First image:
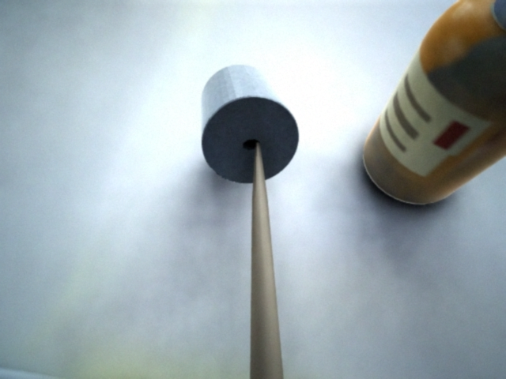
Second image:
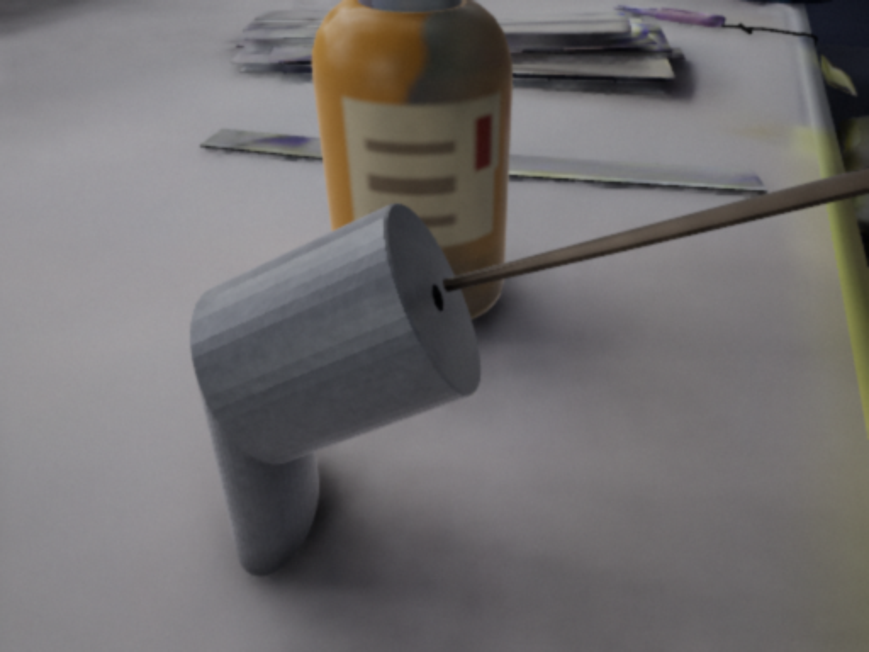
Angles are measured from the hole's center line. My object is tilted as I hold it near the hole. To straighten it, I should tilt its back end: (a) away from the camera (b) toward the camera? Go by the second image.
a

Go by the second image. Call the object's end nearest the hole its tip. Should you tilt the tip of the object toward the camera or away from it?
toward

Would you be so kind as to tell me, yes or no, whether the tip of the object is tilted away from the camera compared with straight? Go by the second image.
Yes

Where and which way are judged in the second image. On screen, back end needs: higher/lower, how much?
Higher, 8.0°

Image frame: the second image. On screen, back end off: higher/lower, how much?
Lower, 8.0°

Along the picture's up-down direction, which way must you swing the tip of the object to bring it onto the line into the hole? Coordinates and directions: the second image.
Downward

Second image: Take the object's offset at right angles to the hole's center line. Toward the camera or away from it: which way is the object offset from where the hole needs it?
Away

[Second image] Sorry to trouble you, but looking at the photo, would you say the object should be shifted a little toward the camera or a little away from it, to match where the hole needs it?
toward

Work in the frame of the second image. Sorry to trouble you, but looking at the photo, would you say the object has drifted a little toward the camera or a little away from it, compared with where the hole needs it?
away

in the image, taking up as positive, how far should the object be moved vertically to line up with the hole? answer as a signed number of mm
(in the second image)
-2 mm

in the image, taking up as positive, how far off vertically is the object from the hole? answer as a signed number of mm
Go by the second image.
+2 mm
